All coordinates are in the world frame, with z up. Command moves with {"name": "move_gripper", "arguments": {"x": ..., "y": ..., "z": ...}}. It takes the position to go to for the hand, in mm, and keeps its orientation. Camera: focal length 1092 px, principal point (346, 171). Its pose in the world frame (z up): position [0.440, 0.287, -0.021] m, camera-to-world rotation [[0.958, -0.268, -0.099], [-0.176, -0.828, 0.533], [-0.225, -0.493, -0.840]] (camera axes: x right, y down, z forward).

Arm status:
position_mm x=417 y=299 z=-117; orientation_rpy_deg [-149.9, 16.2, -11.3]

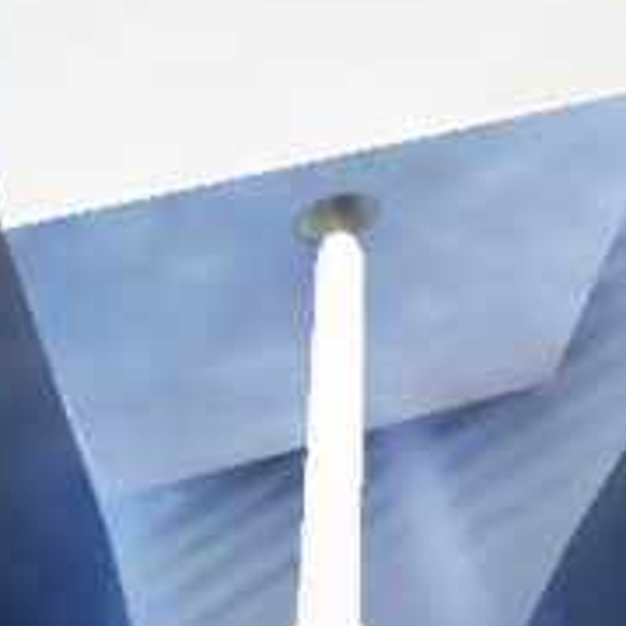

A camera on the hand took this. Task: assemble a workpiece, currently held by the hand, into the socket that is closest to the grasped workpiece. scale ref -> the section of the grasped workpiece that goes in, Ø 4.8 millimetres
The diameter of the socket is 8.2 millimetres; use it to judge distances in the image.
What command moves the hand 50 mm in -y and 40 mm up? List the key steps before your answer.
Now at x=417 y=299 z=-117
Move by x=0 y=-50 z=40
x: 417 + 0 = 417
y: 299 - 50 = 249
z: -117 + 40 = -77
Answer: {"name": "move_gripper", "arguments": {"x": 417, "y": 249, "z": -77}}
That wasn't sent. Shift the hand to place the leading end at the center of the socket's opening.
{"name": "move_gripper", "arguments": {"x": 418, "y": 300, "z": -113}}
